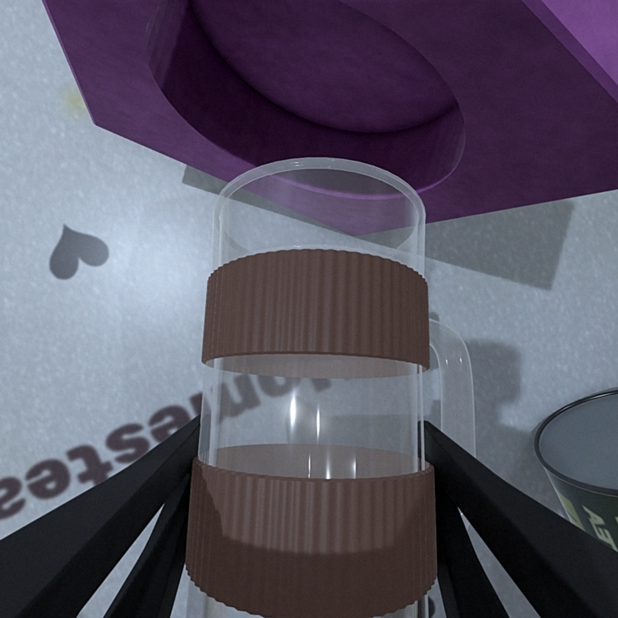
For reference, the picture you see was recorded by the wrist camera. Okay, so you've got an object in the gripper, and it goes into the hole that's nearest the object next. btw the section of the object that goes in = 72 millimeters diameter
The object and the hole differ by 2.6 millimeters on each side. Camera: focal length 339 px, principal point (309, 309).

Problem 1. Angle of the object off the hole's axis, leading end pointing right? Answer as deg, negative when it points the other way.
-13
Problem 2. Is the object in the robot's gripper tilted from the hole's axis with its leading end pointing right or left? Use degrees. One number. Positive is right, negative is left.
-13
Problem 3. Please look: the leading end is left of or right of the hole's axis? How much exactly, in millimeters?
11.4 mm right
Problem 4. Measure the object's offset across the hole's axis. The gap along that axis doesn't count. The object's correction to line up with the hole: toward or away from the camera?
Toward
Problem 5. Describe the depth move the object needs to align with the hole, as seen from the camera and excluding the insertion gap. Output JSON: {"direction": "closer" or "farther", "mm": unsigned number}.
{"direction": "closer", "mm": 32.2}
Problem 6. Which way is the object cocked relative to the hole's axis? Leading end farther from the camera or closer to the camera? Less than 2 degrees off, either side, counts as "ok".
farther
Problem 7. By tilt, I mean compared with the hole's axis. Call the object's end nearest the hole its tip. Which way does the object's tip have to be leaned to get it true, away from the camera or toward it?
Toward
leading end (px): (318, 227)
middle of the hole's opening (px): (305, 133)
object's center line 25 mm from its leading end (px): (316, 294)
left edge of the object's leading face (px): (213, 215)
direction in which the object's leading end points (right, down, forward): [0.03, -0.96, 0.27]
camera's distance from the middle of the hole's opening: 9.9 cm
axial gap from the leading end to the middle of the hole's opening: 13.9 mm
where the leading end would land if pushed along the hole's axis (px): (329, 190)
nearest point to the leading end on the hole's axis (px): (290, 184)
